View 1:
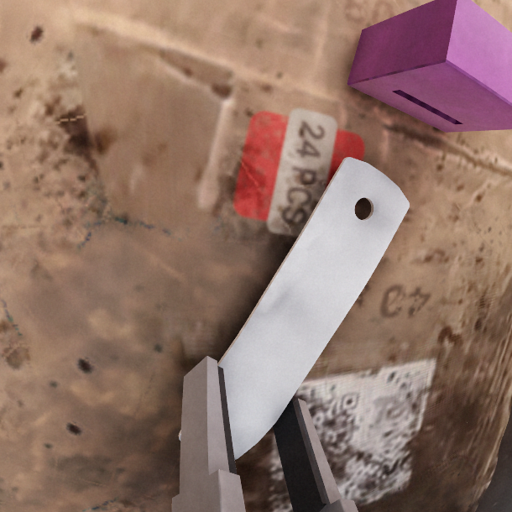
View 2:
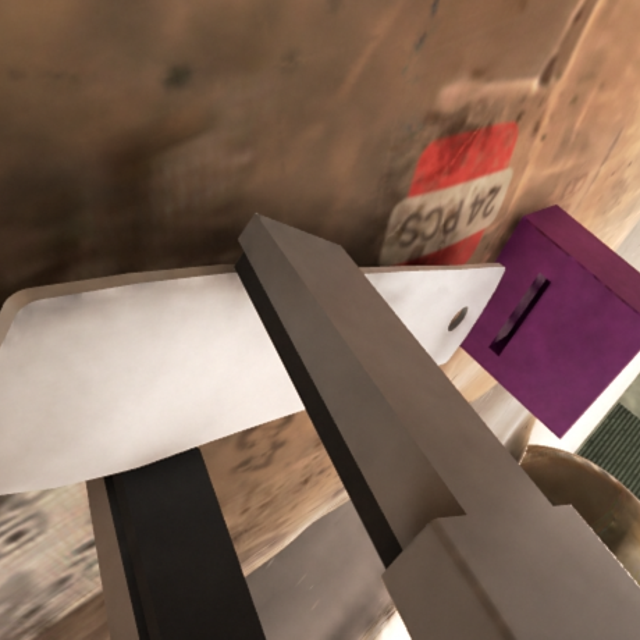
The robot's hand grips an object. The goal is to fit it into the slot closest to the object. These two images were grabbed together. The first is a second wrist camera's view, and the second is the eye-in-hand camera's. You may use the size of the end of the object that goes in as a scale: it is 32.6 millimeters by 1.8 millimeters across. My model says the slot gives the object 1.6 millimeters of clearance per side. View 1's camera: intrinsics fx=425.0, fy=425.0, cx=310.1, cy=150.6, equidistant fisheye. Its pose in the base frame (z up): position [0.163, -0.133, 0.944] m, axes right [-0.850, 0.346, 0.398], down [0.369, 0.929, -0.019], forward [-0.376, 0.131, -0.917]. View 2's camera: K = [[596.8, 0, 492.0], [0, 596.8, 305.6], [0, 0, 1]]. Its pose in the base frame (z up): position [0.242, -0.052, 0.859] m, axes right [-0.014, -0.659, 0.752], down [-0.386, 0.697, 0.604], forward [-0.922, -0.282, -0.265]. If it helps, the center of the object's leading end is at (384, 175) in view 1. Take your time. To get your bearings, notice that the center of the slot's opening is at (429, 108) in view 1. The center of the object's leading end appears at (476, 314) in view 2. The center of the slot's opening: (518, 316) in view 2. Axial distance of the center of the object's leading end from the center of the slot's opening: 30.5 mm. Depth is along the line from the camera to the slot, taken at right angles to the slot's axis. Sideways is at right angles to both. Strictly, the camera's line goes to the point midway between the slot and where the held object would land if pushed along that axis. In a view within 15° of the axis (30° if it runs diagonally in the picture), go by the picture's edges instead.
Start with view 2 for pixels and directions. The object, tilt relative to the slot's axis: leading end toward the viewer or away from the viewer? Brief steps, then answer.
Leading end at (476, 314)
50 mm back along its center line: (383, 331)
If it were straight, that would be at (351, 384)
The difference has a component of 44.9 px toward the viewer
At about 3.22 px/mm, that's 44.9 / 3.22 = 13.9 mm
Its tail end leans asin(13.9 / 50) = 16° that way, so its leading end points away from the viewer
Answer: away
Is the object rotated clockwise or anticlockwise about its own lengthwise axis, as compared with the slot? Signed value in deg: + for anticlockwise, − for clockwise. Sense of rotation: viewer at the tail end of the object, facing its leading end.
6
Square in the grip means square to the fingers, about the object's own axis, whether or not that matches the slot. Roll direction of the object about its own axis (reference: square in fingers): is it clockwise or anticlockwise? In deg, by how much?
anticlockwise, 7 degrees
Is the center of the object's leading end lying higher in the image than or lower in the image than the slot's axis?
higher
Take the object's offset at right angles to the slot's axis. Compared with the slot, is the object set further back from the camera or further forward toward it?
Further forward
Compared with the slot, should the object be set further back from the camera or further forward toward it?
Further back
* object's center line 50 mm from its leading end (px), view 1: (313, 293)
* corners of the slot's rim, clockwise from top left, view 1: (391, 91), (399, 89), (463, 123), (454, 124)
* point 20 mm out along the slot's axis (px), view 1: (418, 157)
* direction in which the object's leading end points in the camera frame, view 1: [0.52, -0.81, 0.26]
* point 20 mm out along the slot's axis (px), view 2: (486, 336)
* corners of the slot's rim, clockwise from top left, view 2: (539, 272), (551, 282), (498, 356), (488, 347)
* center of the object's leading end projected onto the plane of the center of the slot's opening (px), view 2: (527, 286)
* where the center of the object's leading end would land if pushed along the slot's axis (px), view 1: (403, 98)
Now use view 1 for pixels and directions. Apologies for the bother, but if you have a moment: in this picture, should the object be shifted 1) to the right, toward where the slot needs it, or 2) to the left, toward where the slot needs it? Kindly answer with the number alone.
1
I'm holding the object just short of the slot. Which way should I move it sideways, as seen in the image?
Right.
